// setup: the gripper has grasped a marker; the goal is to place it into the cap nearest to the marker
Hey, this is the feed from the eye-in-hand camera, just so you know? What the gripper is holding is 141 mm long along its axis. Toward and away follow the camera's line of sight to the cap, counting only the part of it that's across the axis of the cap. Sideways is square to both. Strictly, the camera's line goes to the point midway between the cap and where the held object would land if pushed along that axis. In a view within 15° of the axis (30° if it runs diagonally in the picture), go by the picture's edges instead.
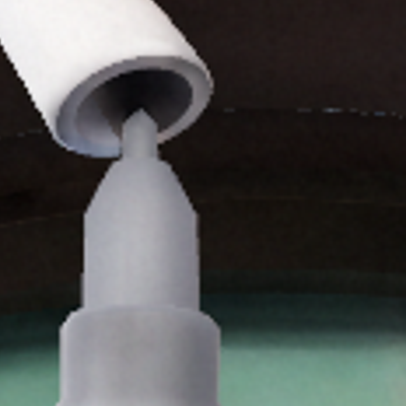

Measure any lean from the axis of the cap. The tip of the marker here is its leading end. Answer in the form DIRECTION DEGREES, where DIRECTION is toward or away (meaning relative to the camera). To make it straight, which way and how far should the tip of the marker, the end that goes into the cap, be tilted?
away 6
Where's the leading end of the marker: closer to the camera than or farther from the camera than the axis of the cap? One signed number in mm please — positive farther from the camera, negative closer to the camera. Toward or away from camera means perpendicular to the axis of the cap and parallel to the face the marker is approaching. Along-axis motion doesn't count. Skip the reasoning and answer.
0.3
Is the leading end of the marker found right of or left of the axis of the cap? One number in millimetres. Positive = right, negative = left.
0.3
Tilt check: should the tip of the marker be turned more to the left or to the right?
left
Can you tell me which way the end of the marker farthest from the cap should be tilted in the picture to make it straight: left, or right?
Right
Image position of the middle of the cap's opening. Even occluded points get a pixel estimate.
(134, 108)
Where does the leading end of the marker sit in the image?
(140, 111)
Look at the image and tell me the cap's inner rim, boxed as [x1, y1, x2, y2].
[74, 67, 192, 145]
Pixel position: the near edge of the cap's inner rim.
(113, 76)
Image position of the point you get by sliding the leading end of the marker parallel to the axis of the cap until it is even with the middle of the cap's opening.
(138, 109)
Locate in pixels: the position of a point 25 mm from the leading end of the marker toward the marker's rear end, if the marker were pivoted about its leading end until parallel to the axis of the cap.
(256, 326)
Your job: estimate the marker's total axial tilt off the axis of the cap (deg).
25 degrees
